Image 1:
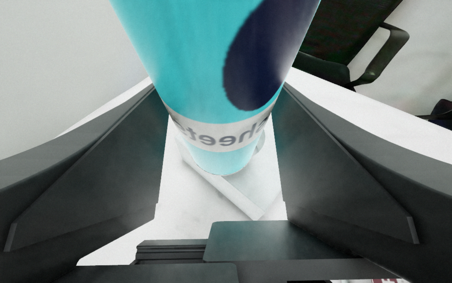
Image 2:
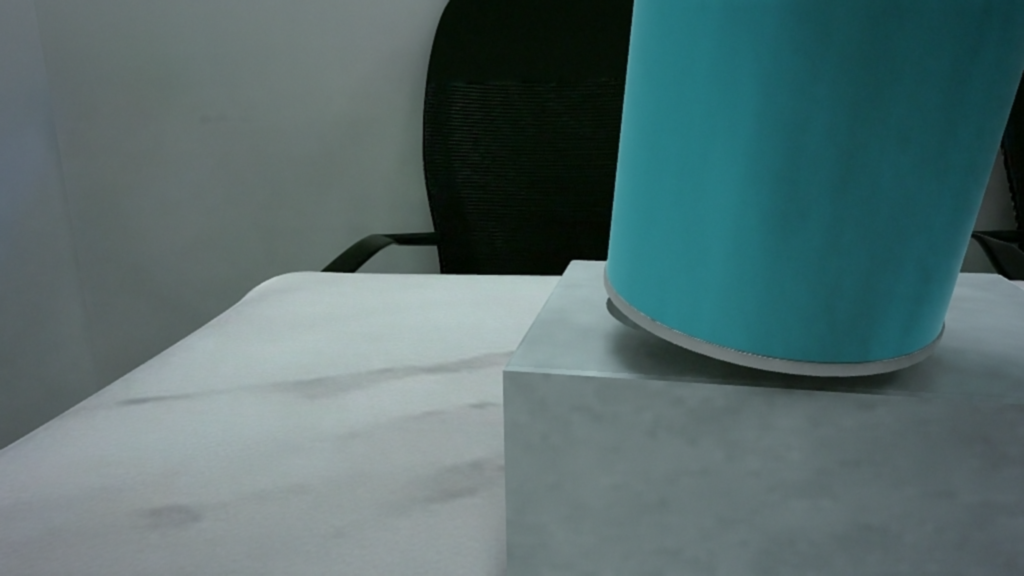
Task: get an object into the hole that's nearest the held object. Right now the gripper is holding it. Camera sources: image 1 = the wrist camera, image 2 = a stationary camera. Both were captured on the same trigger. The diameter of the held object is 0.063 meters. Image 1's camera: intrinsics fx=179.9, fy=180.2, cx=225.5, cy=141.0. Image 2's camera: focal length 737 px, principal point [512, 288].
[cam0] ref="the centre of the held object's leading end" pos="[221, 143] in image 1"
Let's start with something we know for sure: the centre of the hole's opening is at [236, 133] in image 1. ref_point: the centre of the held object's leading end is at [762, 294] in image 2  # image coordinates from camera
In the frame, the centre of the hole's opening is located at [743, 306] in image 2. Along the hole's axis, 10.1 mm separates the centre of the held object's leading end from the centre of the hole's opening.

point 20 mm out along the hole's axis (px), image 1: [237, 121]
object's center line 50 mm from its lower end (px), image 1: [220, 118]
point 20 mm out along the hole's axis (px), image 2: [749, 222]
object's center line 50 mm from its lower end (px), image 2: [816, 27]
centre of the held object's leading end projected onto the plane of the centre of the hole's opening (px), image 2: [759, 342]
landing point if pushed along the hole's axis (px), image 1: [221, 149]

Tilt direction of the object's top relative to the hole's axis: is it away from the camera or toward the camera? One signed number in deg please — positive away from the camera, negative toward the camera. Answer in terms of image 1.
-9.8

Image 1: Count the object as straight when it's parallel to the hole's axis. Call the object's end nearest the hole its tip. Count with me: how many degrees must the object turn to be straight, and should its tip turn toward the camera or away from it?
9.8 degrees, toward the camera.

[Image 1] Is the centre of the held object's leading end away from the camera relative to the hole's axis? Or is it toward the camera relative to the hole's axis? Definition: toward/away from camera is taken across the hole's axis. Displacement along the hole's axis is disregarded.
toward

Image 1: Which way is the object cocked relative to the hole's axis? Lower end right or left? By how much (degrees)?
right, 0.5°

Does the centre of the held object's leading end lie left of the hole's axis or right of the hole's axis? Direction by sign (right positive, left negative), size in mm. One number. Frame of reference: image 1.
-14

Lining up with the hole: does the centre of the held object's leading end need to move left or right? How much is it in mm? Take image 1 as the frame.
right, 14 mm
